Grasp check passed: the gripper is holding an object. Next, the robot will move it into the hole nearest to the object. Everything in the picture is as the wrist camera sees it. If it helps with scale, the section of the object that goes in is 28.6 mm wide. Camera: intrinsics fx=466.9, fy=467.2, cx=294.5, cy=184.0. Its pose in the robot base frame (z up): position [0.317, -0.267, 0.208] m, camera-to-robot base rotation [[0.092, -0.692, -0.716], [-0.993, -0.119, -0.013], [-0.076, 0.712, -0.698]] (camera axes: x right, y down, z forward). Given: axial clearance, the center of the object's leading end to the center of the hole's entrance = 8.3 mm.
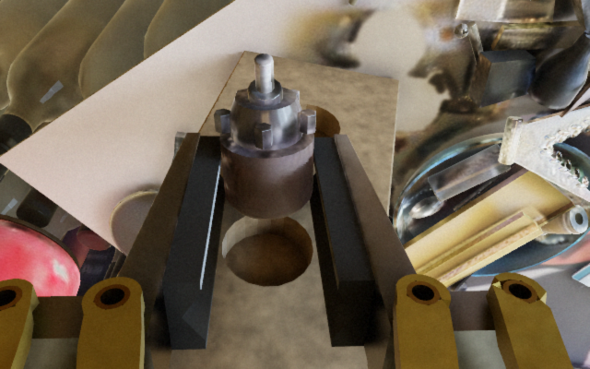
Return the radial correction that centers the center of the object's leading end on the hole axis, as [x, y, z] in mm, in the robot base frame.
[0.0, -1.7, 14.8]

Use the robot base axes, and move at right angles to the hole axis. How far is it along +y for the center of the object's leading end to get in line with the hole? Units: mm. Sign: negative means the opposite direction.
-1.7

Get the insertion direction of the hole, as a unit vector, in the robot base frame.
[-1.00, 0.00, 0.00]

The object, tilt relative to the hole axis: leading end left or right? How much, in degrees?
right, 5°

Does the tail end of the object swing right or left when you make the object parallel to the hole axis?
right

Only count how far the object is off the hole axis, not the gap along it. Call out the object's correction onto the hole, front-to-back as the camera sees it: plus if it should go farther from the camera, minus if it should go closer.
-14.9 mm

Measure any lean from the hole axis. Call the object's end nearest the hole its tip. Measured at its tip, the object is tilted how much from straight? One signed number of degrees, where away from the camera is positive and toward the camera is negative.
-12°

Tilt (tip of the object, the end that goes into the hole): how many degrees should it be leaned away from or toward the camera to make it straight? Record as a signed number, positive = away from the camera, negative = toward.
12°

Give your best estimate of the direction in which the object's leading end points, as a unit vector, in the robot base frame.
[-0.97, -0.10, 0.20]
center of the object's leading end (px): (269, 195)
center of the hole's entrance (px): (267, 246)
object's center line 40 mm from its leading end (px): (265, 81)
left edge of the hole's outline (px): (222, 243)
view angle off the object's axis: 55°
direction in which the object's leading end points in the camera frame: [0.00, 0.83, 0.56]
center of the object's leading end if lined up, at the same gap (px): (269, 230)
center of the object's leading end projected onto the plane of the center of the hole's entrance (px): (267, 211)
